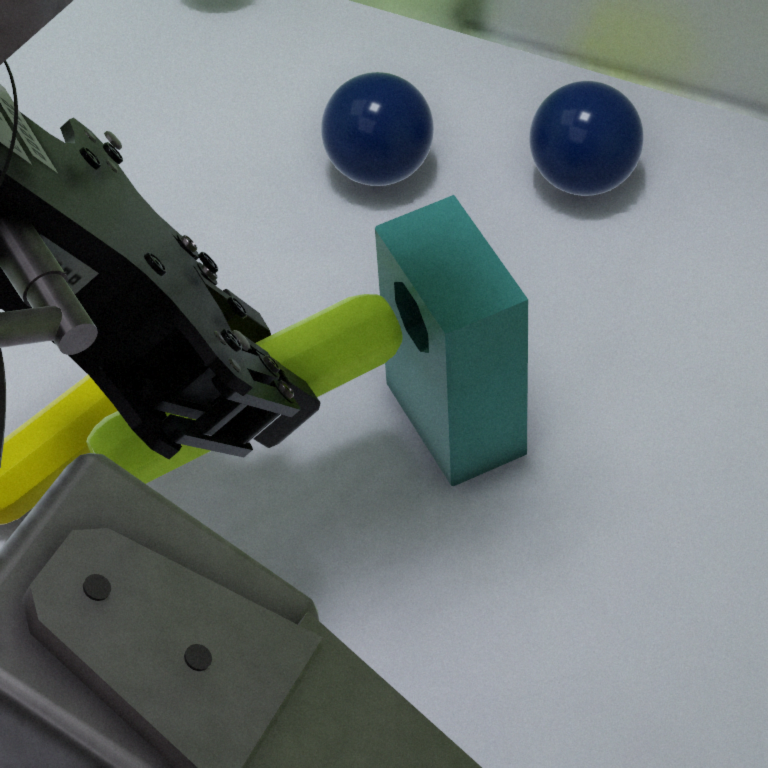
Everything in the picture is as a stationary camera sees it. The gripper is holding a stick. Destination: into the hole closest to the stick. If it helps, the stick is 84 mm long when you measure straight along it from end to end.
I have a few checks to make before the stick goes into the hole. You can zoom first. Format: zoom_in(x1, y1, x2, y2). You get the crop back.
zoom_in(280, 250, 480, 450)
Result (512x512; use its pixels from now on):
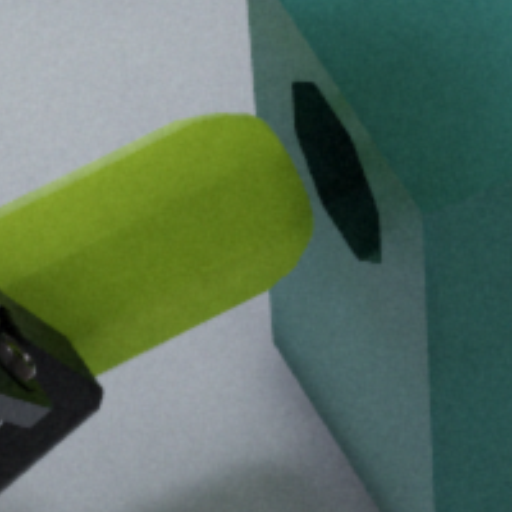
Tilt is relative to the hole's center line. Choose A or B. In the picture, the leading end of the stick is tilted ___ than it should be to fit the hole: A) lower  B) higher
B
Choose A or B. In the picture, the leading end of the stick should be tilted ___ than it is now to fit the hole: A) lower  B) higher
A
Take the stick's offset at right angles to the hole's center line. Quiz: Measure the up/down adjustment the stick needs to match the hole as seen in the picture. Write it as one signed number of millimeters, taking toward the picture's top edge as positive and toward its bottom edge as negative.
-2 mm
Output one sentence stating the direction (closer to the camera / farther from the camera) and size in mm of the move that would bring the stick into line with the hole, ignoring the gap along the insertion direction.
Move it 3 mm closer to the camera.
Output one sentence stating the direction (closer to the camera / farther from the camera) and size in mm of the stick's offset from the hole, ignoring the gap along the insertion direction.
The stick is 3 mm farther from the camera.
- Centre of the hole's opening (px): (336, 172)
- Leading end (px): (282, 174)
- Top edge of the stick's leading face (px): (248, 106)
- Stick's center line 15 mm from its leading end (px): (152, 239)
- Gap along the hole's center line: 5 mm
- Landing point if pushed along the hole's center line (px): (323, 157)
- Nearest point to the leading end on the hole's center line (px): (295, 189)
